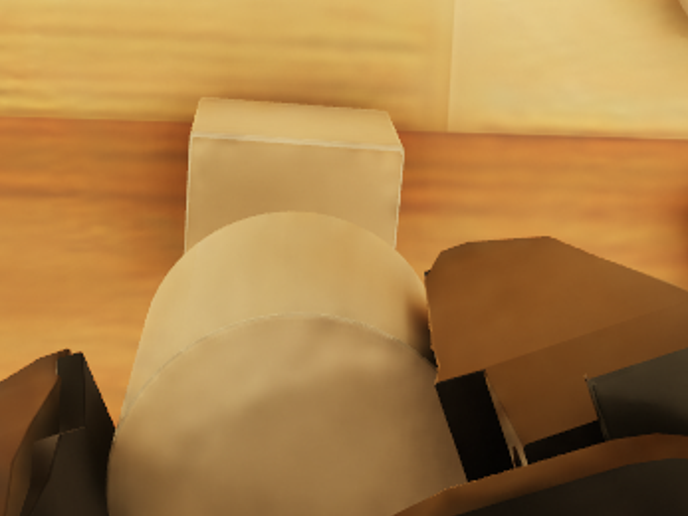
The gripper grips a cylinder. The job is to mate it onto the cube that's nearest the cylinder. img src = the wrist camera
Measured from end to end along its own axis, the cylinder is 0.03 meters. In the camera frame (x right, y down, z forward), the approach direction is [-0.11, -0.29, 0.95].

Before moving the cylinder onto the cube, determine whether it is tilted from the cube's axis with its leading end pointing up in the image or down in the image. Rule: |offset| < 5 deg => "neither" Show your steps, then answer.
Leading end at (292, 354)
20 mm back along its center line: (295, 439)
If it were straight, that would be at (297, 437)
The difference has a component of 1.5 px down in the image
At about 11.03 px/mm, that's 1.5 / 11.03 = 0.1 mm
Its rear end leans asin(0.1 / 20) = 0° that way
Answer: neither

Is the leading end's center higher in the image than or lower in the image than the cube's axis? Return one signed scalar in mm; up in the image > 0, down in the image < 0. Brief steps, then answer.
Leading end at (292, 354), cube at (291, 242)
Gap along the axis ≈ 60.7 mm
Pushed straight on, it lands at (285, 202)
Its miss has a component of 39.9 px up in the image
Scale that way ≈ 6.88 px/mm
Offset = 39.9 / 6.88 = 5.8 mm
Answer: +5.8

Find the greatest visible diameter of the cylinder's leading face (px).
298 px

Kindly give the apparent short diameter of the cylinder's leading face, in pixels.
277 px

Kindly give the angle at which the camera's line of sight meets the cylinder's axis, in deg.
21 deg

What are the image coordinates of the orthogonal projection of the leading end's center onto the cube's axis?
(301, 408)

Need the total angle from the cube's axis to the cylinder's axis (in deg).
1 deg
